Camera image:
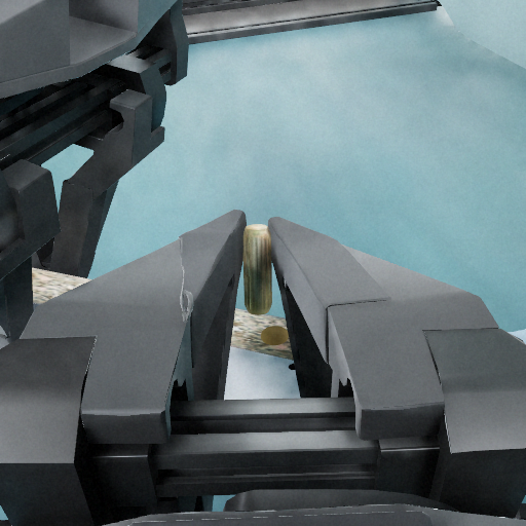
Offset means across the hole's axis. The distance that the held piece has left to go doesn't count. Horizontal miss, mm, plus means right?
-4.0 mm
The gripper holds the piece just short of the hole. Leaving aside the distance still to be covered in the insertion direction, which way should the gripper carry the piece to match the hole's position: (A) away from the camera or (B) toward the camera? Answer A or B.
B
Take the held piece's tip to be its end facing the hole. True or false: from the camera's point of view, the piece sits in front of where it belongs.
False
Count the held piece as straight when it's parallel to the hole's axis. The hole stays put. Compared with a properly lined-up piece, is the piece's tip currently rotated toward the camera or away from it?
The tip is rotated 17° toward the camera.
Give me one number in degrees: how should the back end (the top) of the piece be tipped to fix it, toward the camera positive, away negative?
+17°
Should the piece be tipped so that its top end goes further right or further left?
left
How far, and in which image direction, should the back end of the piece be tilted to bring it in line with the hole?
3° to the left
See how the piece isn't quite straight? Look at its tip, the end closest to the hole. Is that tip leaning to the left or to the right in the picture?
Left
